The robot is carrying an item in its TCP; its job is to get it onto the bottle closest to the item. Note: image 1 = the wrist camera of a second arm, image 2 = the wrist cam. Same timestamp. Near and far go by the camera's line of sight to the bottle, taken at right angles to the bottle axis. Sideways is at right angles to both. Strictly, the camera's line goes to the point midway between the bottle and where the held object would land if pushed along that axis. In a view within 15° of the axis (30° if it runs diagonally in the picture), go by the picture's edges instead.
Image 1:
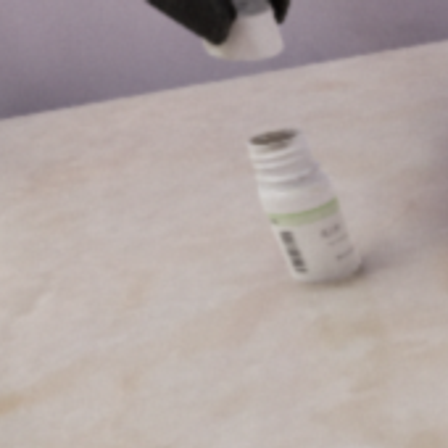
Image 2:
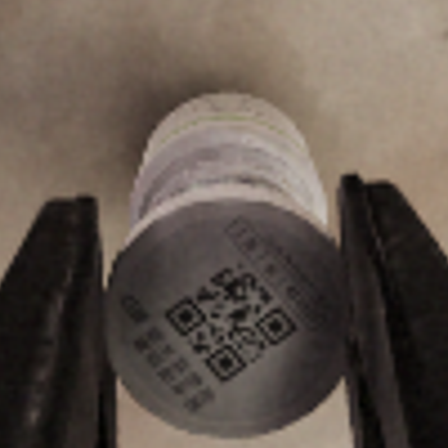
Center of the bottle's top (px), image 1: (274, 136)
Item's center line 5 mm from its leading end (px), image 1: (239, 29)
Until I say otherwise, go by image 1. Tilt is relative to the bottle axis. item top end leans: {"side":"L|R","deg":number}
{"side":"R","deg":6}
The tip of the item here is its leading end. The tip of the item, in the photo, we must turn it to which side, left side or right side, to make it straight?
right
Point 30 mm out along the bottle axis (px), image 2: (231, 340)
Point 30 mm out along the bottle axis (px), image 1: (233, 33)
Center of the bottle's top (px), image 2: (229, 254)
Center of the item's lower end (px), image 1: (245, 48)
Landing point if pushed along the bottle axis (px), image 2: (228, 232)
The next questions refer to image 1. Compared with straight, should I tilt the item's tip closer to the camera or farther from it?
Closer to the camera.
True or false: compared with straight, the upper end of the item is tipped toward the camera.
True
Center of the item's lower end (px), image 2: (230, 301)
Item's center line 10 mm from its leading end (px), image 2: (230, 319)
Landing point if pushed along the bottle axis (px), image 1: (279, 137)
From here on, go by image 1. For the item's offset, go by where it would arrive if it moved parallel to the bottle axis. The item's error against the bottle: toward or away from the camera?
Toward
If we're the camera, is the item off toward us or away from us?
toward us
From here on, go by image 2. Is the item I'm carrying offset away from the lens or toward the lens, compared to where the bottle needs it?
It's offset toward the lens.
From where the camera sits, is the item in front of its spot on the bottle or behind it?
in front
